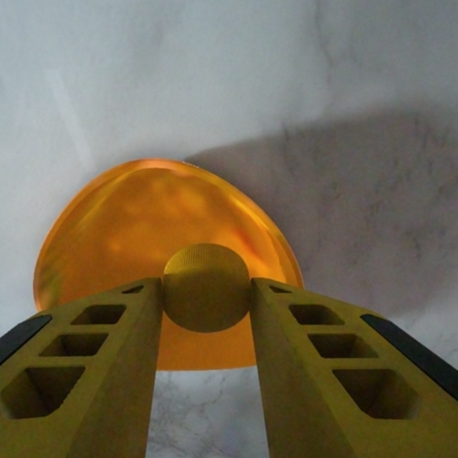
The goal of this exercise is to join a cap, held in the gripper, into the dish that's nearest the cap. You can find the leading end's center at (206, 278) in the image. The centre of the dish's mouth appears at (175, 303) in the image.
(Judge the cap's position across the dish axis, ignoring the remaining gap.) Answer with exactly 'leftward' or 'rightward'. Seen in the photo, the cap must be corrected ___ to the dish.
leftward
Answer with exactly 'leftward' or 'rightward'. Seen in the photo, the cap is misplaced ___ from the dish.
rightward
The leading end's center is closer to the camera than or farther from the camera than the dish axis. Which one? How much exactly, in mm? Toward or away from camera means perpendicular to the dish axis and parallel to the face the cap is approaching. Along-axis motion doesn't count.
15.9 mm closer
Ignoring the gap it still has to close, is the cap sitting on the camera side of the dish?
Yes
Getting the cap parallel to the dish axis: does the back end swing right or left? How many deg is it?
0°
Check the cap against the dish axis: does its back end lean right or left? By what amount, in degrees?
0°
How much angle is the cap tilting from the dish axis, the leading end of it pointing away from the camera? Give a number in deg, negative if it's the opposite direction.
+3
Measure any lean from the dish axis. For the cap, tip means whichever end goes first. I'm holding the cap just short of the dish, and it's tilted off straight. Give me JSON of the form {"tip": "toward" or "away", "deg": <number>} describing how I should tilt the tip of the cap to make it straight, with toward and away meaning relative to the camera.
{"tip": "toward", "deg": 3}
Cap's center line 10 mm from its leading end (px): (206, 299)
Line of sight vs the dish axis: 48°
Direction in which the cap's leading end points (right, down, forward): [-0.01, -0.46, 0.89]
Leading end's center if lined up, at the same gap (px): (174, 307)
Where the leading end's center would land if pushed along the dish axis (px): (206, 274)
